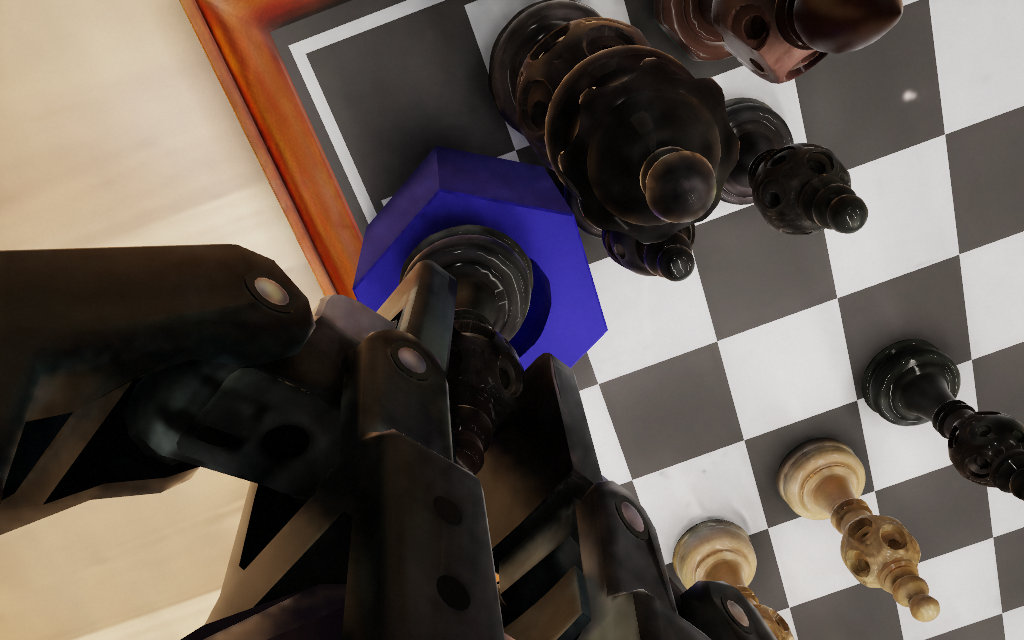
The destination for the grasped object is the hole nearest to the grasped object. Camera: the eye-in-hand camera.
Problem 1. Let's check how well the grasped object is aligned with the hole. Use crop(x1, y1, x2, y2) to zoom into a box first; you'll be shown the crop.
crop(210, 80, 720, 590)
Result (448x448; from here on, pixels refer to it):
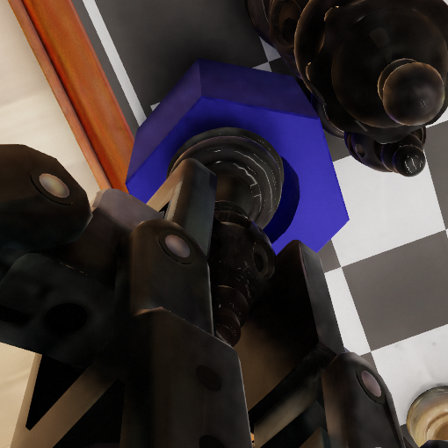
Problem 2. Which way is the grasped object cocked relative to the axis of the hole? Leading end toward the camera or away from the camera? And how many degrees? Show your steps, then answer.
If it were straight, the grasped object would be seen about 21° from end-on
It's seen about 22° from end-on
Its back end leans 22 - 21 = 1° away from the camera, so its leading end points toward the camera
Answer: toward, 1°
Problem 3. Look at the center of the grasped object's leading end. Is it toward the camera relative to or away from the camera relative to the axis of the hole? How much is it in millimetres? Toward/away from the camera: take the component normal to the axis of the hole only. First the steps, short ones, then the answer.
Leading end at (226, 182), hole at (240, 203)
Gap along the axis ≈ 4.6 mm
Pushed straight in, it lands at (225, 176)
Its miss has a component of 29.0 px toward the camera
Scale that way ≈ 3.55 px/mm
Offset = 29.0 / 3.55 = 8.2 mm
Answer: toward, 8.2 mm
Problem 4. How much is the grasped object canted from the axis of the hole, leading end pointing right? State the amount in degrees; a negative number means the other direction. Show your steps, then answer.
Leading end at (226, 182)
50 mm back along its center line: (222, 281)
If it were straight, that would be at (240, 277)
The difference has a component of 18.8 px left
At about 5.33 px/mm, that's 18.8 / 5.33 = 3.5 mm
Its back end leans asin(3.5 / 50) = 4° that way, so its leading end points right
Answer: 4
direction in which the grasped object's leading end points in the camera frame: [-0.03, -0.41, 0.91]
